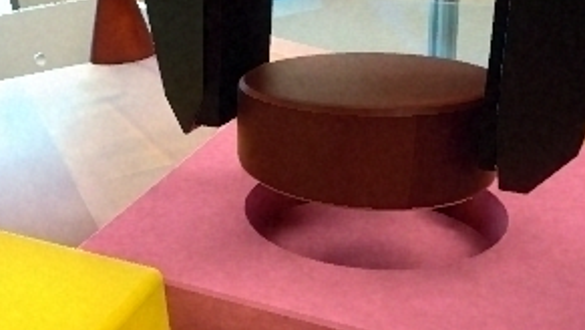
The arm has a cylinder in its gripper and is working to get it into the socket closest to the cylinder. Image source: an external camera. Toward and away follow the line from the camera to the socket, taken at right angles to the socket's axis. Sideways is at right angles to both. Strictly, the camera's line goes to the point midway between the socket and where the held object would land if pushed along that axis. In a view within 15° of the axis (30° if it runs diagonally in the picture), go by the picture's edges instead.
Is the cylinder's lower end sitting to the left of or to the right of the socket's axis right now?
left
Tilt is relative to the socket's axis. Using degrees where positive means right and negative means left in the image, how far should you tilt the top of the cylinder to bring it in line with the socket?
-4°
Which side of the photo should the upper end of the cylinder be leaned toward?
The left.
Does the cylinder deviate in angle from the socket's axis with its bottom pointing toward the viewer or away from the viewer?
toward
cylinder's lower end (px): (356, 163)
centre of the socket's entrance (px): (364, 204)
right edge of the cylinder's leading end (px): (493, 172)
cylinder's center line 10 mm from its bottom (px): (360, 111)
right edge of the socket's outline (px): (506, 209)
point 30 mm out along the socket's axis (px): (365, 47)
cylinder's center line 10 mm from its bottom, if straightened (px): (356, 111)
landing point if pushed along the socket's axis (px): (356, 206)
